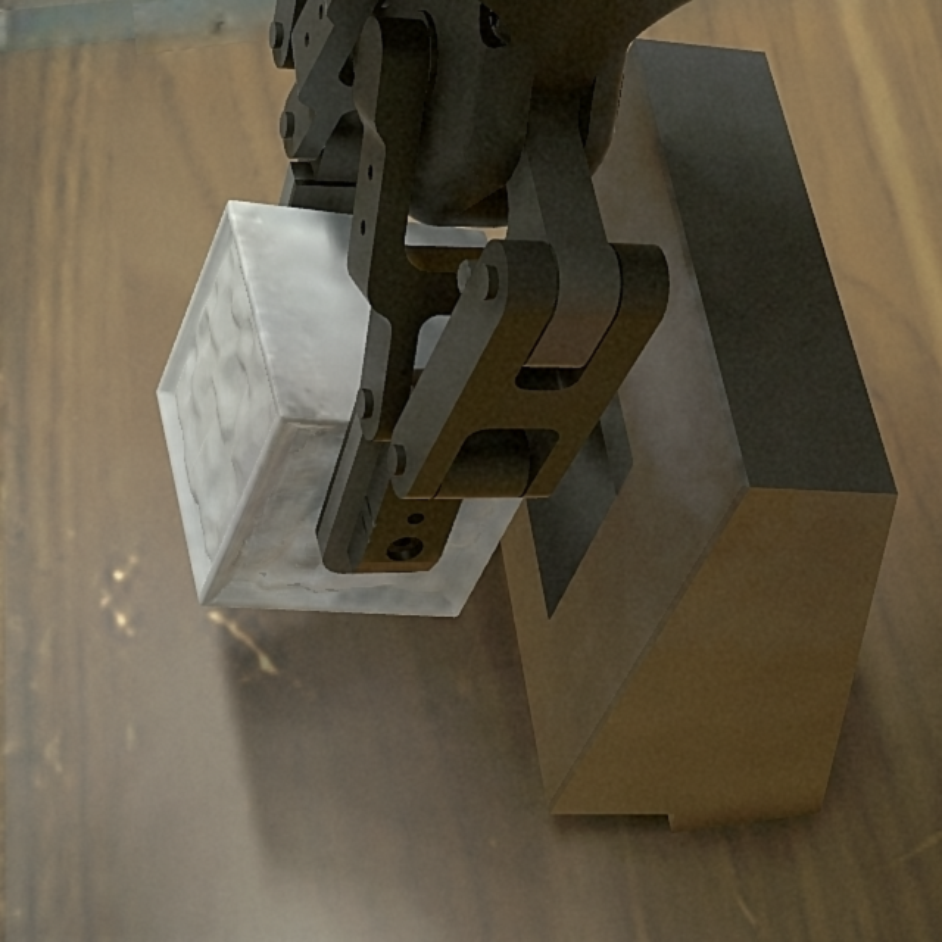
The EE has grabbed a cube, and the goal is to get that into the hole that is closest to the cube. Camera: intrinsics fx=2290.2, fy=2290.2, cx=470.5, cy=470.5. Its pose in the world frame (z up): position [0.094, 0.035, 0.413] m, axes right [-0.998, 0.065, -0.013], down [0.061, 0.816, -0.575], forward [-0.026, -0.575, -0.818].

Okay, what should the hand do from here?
Swing the cube's back end 8° away from the camera, pivoting on its leading end. Roll it 6° clockwise, as seen from its back end. Then guide it straight in.

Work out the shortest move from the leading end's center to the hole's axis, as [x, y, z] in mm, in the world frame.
[-0.1, 0.1, 0.4]

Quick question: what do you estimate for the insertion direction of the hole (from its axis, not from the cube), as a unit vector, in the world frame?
[-0.96, -0.07, -0.28]
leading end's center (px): (473,424)
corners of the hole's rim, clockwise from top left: (582,230), (633,463), (548,621), (506,397)
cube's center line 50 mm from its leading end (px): (222,402)
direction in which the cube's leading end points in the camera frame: [0.90, 0.07, 0.42]
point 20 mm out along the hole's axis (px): (465,422)
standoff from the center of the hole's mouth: 18.3 mm
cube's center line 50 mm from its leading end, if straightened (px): (212,410)
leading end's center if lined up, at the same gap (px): (474,423)
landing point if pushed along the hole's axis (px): (564,428)
